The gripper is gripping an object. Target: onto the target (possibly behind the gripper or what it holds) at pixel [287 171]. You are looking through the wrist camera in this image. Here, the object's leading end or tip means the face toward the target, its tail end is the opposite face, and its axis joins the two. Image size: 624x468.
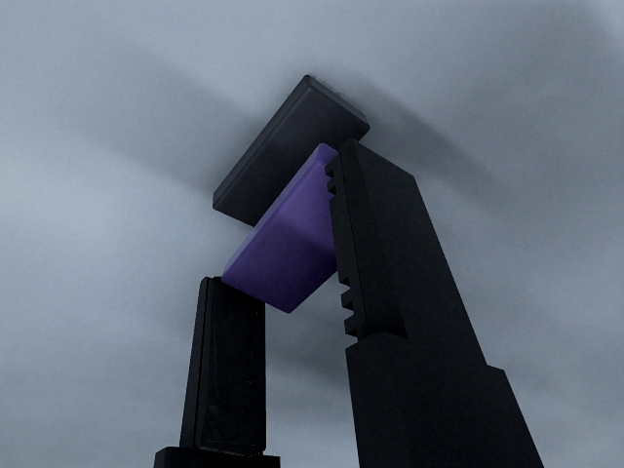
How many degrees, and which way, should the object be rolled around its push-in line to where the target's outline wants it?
5.7° clockwise.
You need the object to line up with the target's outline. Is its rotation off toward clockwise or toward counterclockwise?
It's off toward counterclockwise.
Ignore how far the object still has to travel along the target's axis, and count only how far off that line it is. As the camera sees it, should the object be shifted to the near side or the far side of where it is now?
the near side
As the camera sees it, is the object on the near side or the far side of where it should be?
the far side
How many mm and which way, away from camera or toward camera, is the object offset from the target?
1.0 mm away from the camera.
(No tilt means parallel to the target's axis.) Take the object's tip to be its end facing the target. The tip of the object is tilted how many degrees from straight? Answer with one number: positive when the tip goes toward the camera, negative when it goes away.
-2.9°
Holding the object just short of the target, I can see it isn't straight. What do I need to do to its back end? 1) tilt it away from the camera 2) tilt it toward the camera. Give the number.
1
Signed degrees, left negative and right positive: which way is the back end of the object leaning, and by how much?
-13.8°
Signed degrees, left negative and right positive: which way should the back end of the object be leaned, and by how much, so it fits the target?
+13.8°
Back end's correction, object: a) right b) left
a
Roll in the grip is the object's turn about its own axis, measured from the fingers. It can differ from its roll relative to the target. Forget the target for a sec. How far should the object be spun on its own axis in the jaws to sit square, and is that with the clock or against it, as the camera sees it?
5.9 degrees with the clock
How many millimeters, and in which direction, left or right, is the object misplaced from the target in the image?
2.1 mm, right
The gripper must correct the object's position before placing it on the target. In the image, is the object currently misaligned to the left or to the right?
To the right
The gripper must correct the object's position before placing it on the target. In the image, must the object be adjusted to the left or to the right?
To the left
